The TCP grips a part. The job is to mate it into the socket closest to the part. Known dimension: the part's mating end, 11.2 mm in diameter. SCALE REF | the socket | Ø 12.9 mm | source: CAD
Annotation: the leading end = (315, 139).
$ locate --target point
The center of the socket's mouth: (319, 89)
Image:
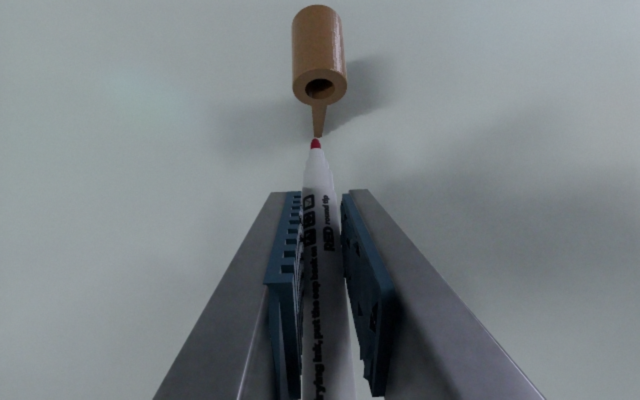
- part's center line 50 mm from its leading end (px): (322, 262)
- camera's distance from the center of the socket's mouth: 11.6 cm
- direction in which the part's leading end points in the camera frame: [-0.05, -0.86, 0.51]
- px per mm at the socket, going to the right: 2.3
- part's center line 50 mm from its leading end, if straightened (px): (320, 268)
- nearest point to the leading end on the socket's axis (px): (322, 140)
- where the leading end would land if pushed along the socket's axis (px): (313, 87)
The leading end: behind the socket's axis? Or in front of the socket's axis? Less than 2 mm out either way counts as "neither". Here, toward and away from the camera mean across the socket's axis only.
neither
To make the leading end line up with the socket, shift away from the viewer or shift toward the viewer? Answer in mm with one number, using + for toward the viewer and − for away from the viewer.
-1.5
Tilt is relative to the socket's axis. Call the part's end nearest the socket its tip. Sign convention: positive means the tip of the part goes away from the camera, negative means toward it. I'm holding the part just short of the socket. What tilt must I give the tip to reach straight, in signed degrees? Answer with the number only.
-16
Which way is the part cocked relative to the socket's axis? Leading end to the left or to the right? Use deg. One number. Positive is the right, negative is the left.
-1
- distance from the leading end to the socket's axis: 3.3 mm
